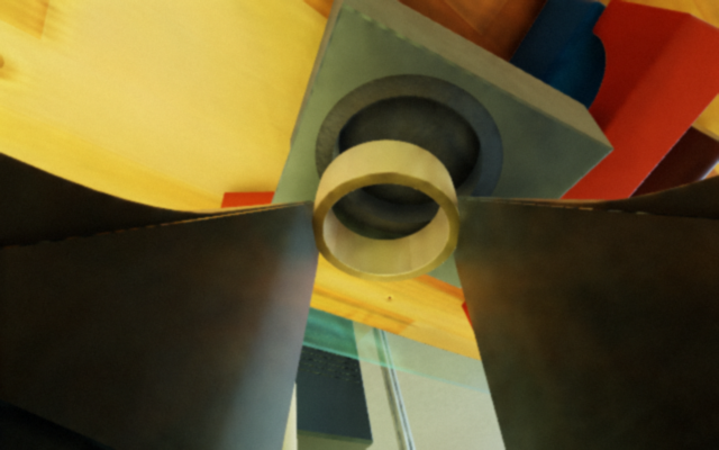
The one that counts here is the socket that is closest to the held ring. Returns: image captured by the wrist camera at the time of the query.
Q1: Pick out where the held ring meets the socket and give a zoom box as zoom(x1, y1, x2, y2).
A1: zoom(220, 50, 580, 410)
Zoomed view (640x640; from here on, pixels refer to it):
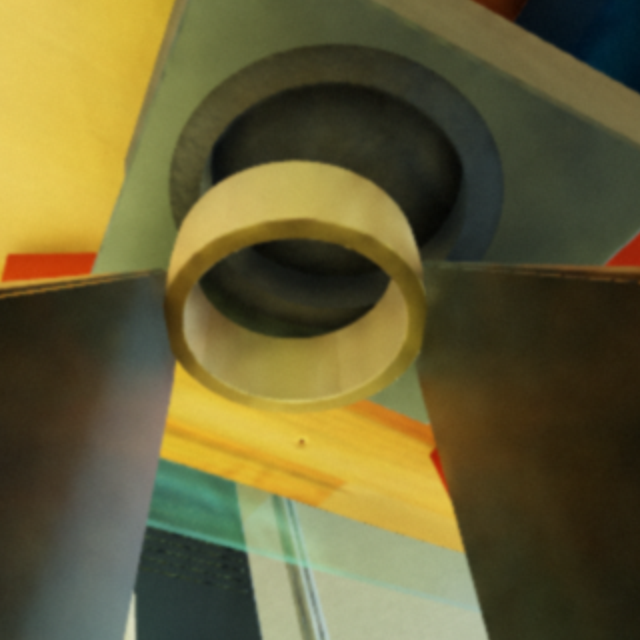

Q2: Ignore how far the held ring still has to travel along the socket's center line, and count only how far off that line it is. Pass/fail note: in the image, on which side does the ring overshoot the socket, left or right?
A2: Left

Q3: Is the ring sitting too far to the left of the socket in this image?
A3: Yes

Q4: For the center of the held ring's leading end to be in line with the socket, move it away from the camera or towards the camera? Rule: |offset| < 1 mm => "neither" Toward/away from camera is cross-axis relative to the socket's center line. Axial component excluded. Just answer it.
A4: Towards

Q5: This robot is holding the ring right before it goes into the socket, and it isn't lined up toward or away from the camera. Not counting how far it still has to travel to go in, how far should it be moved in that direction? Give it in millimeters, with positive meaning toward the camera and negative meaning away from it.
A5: +10 mm
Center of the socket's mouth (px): (329, 210)
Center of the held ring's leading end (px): (293, 267)
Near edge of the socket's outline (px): (348, 82)
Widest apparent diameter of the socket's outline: 267 px
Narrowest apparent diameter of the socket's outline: 225 px
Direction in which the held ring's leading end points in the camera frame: [0.05, -0.67, 0.74]
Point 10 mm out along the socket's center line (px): (325, 248)
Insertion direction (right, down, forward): [0.15, -0.67, 0.73]
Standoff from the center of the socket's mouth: 3 mm
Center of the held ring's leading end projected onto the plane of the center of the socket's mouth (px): (295, 256)
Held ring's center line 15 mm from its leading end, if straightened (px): (283, 329)
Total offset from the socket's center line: 11 mm
